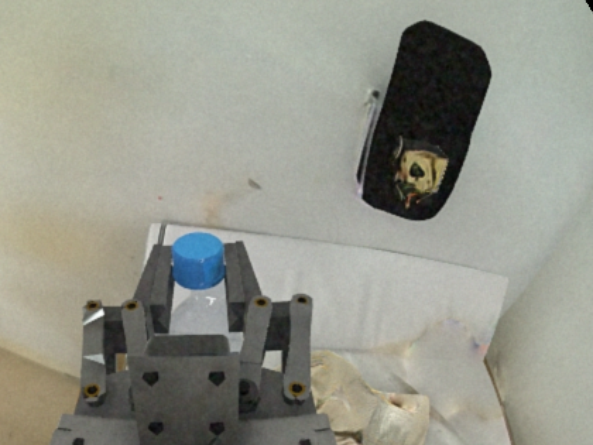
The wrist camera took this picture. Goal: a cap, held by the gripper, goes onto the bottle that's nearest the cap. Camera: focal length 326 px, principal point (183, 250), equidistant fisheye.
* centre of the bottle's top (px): (211, 289)
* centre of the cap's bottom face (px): (198, 272)
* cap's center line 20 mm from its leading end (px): (197, 246)
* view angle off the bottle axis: 41 deg
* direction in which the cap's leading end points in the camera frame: [0.07, 0.82, 0.57]
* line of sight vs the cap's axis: 51 deg
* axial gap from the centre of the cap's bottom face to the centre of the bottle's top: 7.5 mm
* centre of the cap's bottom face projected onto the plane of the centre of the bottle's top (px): (197, 280)
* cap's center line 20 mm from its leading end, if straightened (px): (201, 248)

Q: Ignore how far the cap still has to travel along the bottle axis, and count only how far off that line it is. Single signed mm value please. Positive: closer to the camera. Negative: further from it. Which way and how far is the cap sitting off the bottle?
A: -6.2

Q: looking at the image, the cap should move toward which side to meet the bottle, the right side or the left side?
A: the right side

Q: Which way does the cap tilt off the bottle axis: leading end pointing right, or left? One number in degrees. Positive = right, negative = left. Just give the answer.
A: 8

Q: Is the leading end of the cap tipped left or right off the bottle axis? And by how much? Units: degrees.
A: right, 8 deg

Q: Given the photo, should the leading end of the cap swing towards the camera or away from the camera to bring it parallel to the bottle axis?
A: away

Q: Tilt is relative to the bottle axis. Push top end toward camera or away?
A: toward
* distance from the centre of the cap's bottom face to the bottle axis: 11.1 mm
